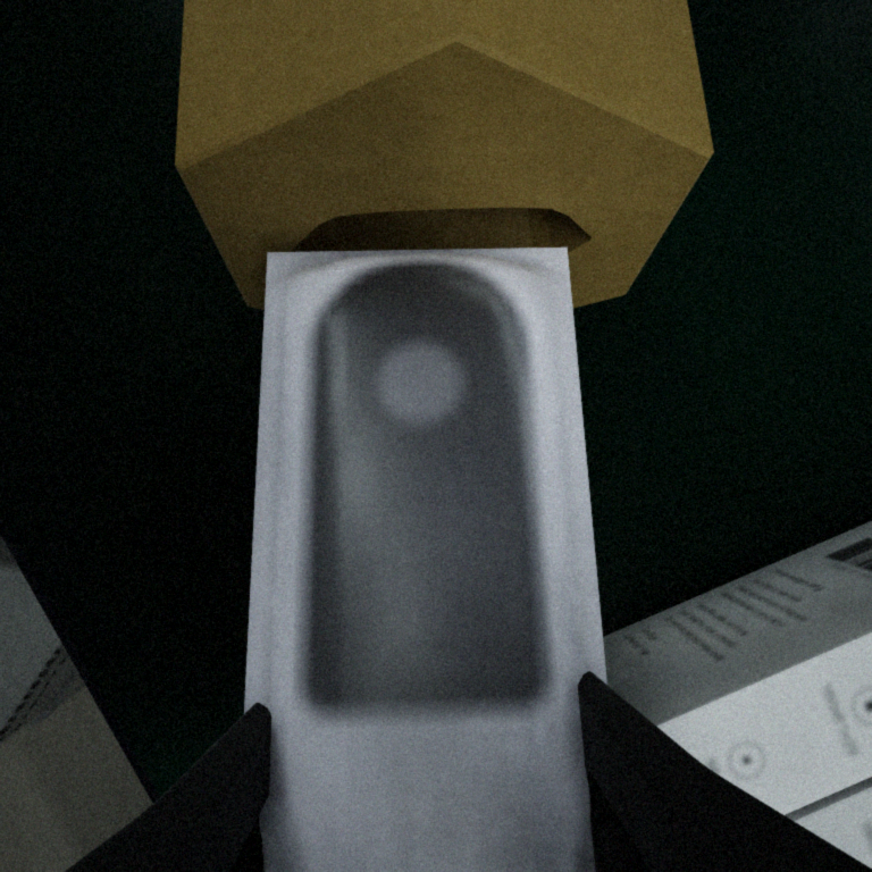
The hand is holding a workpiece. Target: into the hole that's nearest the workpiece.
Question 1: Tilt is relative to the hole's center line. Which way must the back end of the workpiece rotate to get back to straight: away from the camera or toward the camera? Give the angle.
Away from the camera, 2°
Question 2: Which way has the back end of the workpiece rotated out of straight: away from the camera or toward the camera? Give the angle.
Toward the camera, 2°
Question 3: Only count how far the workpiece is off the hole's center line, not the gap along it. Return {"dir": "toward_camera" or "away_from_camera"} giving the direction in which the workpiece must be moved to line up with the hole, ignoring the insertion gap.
{"dir": "away_from_camera"}
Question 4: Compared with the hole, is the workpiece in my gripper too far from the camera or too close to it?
It's too close to the camera.
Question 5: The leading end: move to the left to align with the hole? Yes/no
no
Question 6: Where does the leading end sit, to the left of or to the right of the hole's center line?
left
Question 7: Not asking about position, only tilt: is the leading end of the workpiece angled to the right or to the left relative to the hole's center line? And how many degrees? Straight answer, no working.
right, 1°
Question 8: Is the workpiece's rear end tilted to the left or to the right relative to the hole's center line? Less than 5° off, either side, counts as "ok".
ok
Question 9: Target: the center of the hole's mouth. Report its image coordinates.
(442, 244)
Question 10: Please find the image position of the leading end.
(417, 250)
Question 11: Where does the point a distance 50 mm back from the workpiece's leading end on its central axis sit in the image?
(423, 525)
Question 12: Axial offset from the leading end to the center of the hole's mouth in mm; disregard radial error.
4 mm
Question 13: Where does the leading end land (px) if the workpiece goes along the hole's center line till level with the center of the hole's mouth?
(416, 231)
